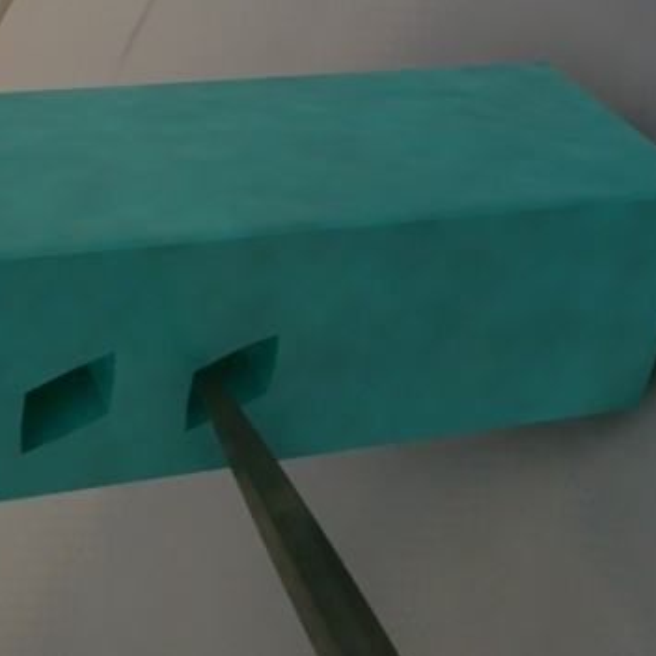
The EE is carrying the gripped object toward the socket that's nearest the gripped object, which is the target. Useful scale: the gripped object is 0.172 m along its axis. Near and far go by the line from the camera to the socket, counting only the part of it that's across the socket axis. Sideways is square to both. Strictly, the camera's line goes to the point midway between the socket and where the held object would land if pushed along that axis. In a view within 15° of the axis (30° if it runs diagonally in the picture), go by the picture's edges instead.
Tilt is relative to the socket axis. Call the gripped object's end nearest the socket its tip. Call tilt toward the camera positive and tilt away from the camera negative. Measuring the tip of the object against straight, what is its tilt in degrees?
+5°
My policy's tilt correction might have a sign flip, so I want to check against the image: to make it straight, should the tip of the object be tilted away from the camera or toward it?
The tip should be tilted away from the camera.
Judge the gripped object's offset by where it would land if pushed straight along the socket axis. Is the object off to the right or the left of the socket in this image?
The left
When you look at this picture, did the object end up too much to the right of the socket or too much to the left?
left
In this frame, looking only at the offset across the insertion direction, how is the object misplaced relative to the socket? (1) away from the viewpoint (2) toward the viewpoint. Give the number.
2
